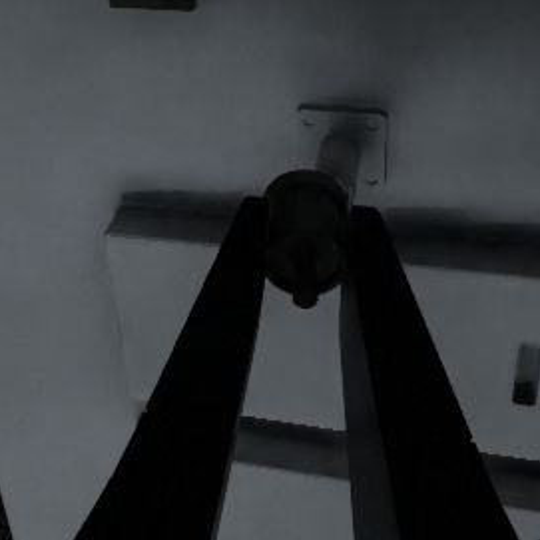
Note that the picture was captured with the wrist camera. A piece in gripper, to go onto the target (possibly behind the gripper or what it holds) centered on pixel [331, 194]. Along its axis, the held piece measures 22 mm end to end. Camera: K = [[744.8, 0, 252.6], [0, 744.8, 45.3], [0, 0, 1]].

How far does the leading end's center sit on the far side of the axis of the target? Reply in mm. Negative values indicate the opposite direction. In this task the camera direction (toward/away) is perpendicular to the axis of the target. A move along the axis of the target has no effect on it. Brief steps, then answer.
Leading end at (304, 202), target at (331, 194)
Gap along the axis ≈ 7.3 mm
Pushed straight on, it lands at (310, 178)
Its miss has a component of 10.0 px towards the camera
Scale that way ≈ 4.61 px/mm
Offset = 10.0 / 4.61 = 2.2 mm
=> -2.2
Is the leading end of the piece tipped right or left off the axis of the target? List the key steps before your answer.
Leading end at (304, 202)
20 mm back along its center line: (305, 289)
If it were straight, that would be at (284, 283)
The difference has a component of 21.7 px right
At about 6.89 px/mm, that's 21.7 / 6.89 = 3.1 mm
Its tail end leans asin(3.1 / 20) = 9° that way, so its leading end points left
=> left
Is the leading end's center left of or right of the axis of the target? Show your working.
Leading end at (304, 202), target at (331, 194)
Gap along the axis ≈ 7.3 mm
Pushed straight on, it lands at (310, 178)
Its miss has a component of 24.1 px left
Scale that way ≈ 5.62 px/mm
Offset = 24.1 / 5.62 = 4.3 mm
=> left
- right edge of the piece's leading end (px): (346, 209)
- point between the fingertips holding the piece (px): (300, 214)
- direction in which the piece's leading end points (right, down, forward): [0.06, -0.44, 0.89]
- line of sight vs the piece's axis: 38°
